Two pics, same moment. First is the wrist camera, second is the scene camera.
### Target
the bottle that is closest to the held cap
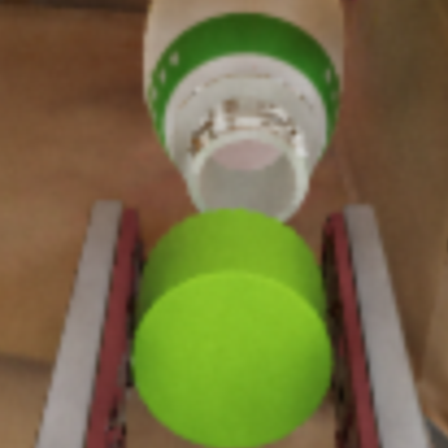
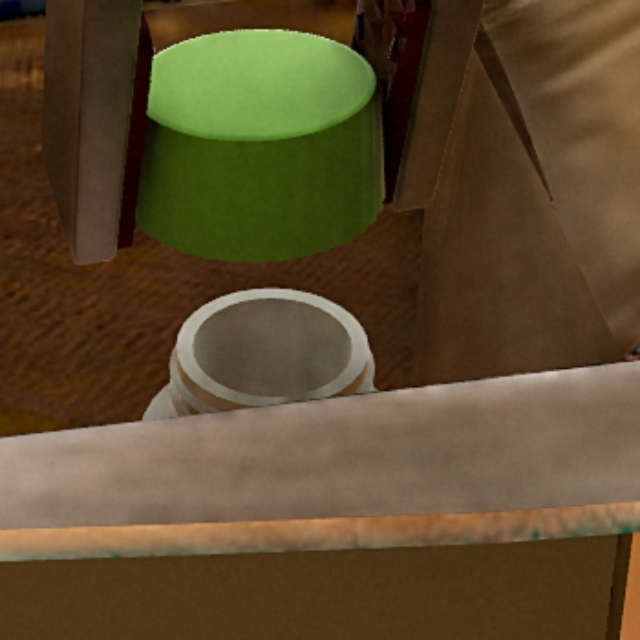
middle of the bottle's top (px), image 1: (247, 182)
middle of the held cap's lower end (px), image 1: (231, 292)
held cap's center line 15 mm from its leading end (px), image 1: (231, 357)
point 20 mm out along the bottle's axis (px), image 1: (250, 250)
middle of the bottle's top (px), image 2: (272, 346)
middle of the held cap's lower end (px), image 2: (257, 199)
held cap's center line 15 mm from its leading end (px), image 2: (254, 91)
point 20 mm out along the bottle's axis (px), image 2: (274, 221)
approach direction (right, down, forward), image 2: [0.01, 0.76, 0.65]
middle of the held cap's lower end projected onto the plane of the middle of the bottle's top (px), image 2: (254, 366)
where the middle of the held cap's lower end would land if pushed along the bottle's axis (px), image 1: (231, 195)

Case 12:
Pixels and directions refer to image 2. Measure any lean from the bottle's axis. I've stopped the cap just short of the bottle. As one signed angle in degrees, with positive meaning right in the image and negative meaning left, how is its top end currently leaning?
-2°

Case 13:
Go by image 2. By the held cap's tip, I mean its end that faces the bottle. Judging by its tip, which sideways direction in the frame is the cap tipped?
Right

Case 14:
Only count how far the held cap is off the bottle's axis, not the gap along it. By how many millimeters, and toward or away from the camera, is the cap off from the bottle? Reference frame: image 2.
4.1 mm toward the camera.

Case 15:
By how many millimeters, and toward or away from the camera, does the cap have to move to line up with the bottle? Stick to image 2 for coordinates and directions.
4.1 mm away from the camera.

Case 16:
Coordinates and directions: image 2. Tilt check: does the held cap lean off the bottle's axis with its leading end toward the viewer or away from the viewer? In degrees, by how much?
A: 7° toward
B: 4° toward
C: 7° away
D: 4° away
A

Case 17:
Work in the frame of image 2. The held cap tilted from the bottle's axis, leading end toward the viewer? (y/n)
yes

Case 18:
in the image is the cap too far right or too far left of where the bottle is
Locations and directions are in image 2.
too far left

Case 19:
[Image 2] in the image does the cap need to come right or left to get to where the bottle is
right

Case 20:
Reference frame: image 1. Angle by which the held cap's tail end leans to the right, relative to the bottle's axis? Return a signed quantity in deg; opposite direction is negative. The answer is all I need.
0

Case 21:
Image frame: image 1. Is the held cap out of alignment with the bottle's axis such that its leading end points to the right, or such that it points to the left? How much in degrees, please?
0°
